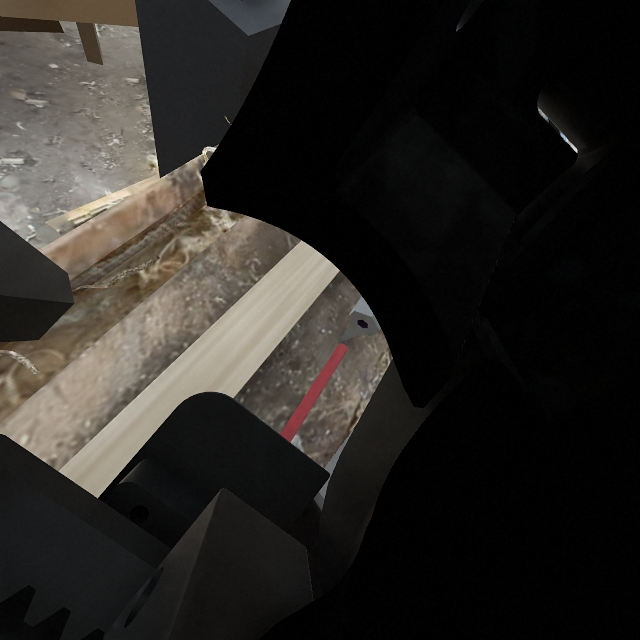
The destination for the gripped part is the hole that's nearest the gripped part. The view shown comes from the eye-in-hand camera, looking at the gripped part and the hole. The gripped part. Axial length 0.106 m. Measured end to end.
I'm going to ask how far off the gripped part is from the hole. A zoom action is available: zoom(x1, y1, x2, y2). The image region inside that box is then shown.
zoom(300, 300, 400, 400)
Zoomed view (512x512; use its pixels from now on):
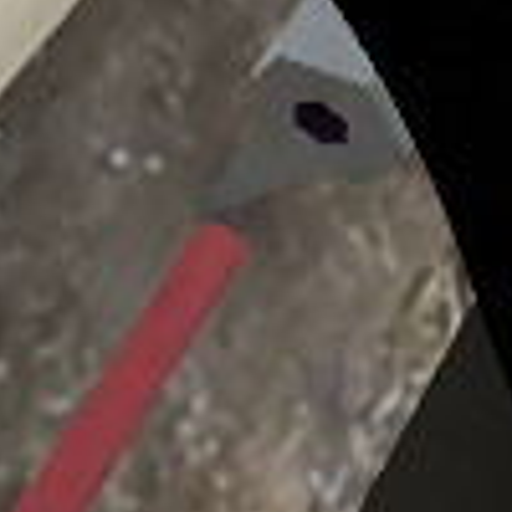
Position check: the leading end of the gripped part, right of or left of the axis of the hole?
left
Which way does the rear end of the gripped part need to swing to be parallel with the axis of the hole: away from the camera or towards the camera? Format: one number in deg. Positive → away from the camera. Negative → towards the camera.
0.4
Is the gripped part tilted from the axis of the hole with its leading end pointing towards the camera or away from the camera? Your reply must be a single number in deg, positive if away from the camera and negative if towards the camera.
0.4
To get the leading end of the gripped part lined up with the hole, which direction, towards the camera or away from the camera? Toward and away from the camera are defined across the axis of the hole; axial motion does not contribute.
away
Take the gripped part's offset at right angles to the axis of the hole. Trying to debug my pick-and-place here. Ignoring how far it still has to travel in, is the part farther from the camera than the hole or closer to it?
Closer
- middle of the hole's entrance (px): [320, 123]
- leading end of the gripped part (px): [222, 240]
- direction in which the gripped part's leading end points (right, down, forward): [0.51, -0.69, 0.51]
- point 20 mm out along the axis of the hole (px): [238, 250]
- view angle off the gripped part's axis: 61.2°
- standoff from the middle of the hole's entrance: 22 mm
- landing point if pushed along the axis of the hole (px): [315, 99]
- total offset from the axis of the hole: 4 mm
